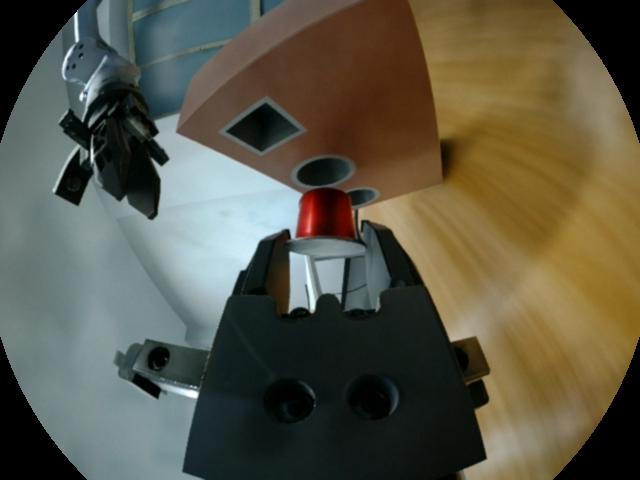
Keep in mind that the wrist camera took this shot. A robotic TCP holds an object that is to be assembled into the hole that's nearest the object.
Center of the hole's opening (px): (323,173)
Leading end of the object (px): (325,191)
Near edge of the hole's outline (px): (321,158)
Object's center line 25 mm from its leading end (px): (325,242)
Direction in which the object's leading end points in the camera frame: [0.02, -0.97, 0.24]
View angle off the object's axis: 64°
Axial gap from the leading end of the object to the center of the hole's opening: 12.9 mm
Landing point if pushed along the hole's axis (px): (321,169)
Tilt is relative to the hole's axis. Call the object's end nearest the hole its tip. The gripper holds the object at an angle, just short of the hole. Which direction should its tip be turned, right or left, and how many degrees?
Left, 10 degrees
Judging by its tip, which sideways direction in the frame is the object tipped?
Right
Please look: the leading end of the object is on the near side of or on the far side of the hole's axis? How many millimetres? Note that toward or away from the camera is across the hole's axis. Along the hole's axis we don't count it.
Near side, 4.7 mm
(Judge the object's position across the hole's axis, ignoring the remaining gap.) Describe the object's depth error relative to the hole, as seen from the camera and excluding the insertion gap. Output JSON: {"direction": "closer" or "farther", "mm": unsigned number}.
{"direction": "closer", "mm": 4.7}
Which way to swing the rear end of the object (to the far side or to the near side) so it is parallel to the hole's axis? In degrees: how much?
Far side, 1°
